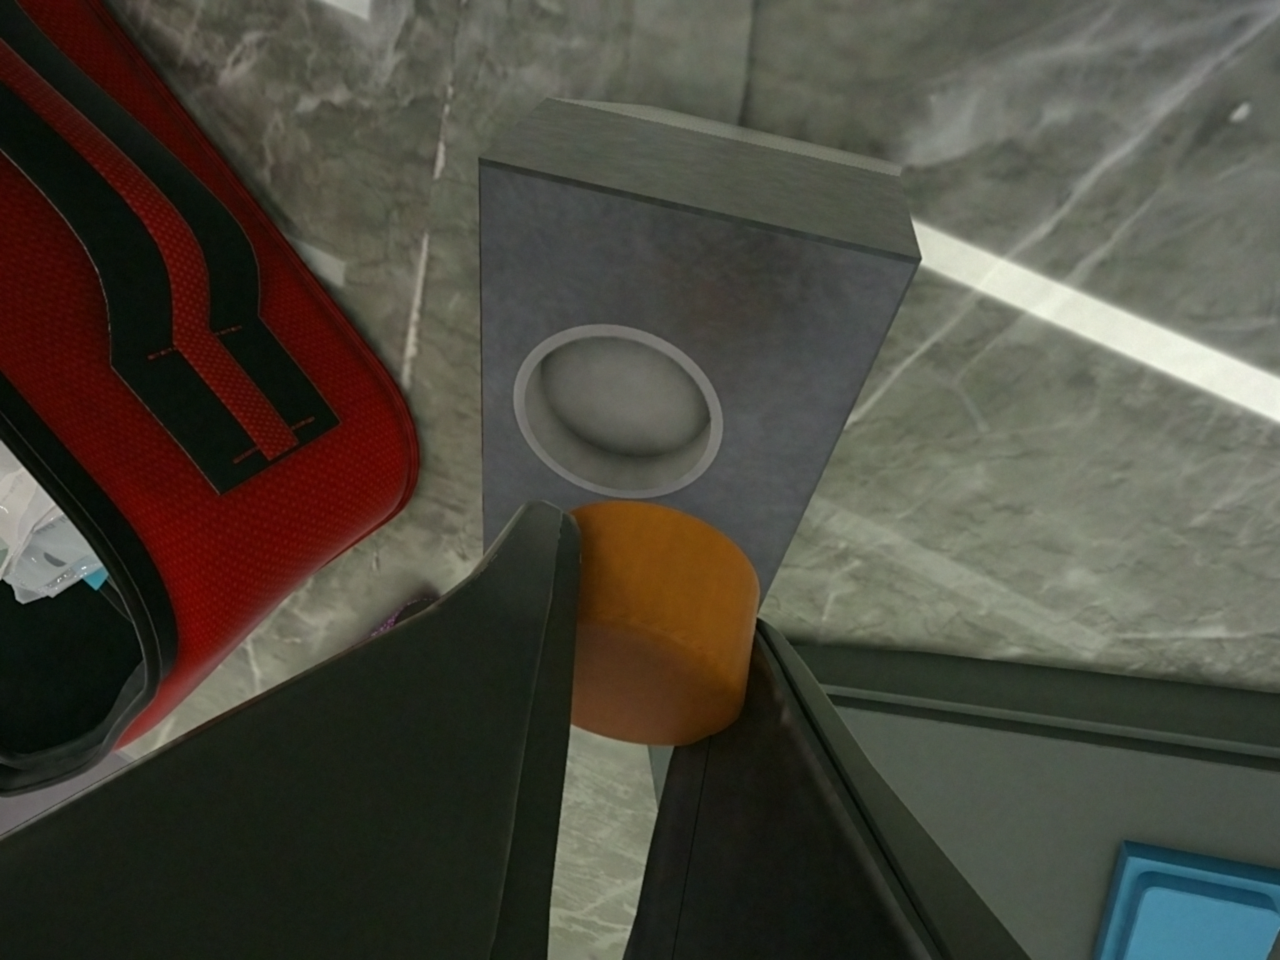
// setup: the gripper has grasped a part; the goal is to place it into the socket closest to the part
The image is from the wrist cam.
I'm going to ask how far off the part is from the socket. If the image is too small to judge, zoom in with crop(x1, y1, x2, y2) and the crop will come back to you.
crop(460, 230, 1020, 790)
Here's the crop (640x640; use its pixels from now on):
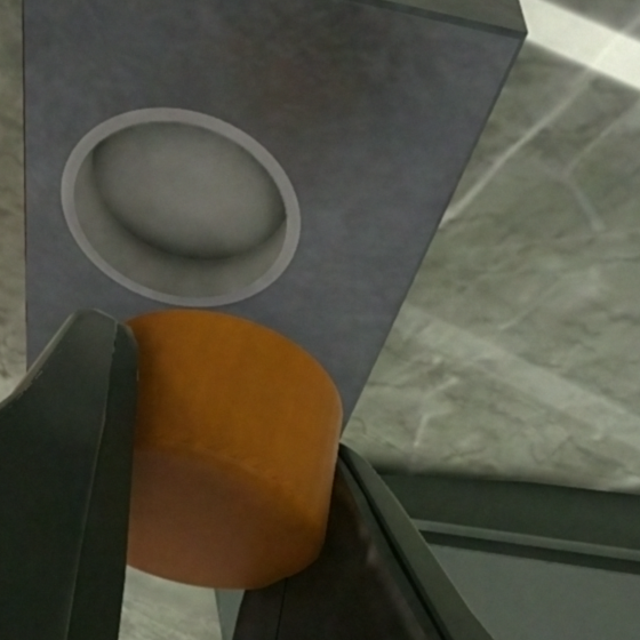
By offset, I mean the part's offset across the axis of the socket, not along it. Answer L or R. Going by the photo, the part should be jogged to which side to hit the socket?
L
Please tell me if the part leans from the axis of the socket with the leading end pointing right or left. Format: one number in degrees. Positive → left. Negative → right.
-1.6
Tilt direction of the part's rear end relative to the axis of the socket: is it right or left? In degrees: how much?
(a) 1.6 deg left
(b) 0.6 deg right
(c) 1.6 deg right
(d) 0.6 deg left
a
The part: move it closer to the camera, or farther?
Farther
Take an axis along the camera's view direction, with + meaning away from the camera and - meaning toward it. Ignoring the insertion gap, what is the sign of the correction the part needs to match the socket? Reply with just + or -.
+
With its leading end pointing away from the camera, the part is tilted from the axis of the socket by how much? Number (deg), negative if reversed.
-2.9
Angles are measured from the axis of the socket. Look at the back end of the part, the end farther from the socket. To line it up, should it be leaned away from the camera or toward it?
Toward it
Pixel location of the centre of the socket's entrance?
(178, 217)
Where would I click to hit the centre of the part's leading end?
(213, 400)
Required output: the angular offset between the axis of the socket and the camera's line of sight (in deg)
39.0
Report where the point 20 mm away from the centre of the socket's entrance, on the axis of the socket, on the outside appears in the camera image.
(144, 312)
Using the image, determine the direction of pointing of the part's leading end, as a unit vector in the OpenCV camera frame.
[0.22, -0.68, 0.69]
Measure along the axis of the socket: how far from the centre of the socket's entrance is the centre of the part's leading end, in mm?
32.5 mm
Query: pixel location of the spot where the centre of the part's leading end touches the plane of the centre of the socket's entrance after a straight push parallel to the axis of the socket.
(254, 223)
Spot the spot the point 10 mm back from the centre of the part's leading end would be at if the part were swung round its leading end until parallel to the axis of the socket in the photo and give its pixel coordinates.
(195, 475)
